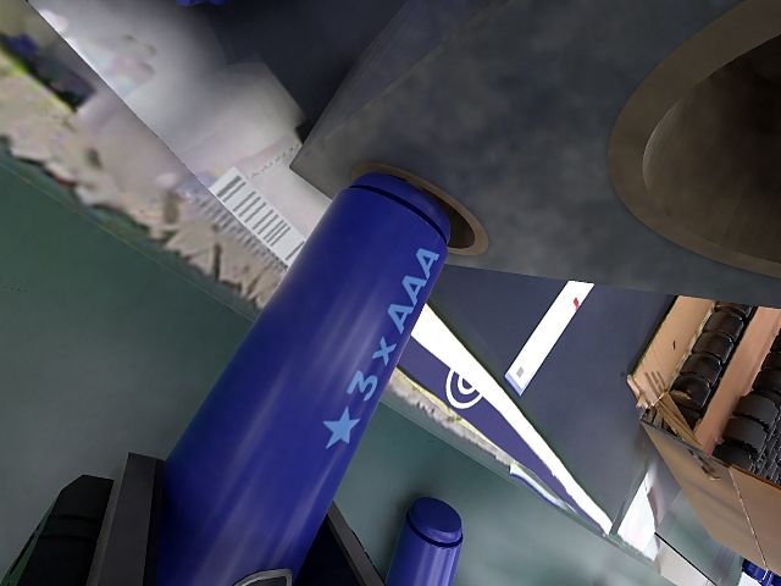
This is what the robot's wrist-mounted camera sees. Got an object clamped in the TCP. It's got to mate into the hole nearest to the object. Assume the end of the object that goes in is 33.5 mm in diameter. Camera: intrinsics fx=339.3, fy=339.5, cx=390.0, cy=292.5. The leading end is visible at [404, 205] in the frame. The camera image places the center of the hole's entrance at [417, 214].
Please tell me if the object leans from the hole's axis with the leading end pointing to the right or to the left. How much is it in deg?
1° left

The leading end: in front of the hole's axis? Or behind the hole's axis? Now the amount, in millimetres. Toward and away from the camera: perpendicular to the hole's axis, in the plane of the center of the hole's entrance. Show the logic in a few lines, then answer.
Leading end at [404, 205], hole at [417, 214]
Gap along the axis ≈ 1.5 mm
Pushed straight in, it lands at [407, 200]
Its miss has a component of 6.7 px toward the viewer
Scale that way ≈ 1.31 px/mm
Offset = 6.7 / 1.31 = 5.1 mm
=> 5.1 mm in front

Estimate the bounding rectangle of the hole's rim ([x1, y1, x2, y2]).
[363, 173, 474, 248]

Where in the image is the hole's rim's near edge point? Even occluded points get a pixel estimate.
[432, 192]

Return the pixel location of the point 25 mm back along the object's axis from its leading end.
[358, 287]

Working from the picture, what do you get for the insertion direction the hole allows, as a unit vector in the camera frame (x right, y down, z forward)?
[0.49, -0.87, 0.11]

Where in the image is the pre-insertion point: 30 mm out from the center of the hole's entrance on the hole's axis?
[364, 308]

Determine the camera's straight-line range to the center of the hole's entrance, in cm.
9.7 cm

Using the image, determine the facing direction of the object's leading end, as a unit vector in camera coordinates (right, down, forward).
[0.46, -0.87, 0.17]

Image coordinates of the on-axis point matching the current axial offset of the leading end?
[415, 219]
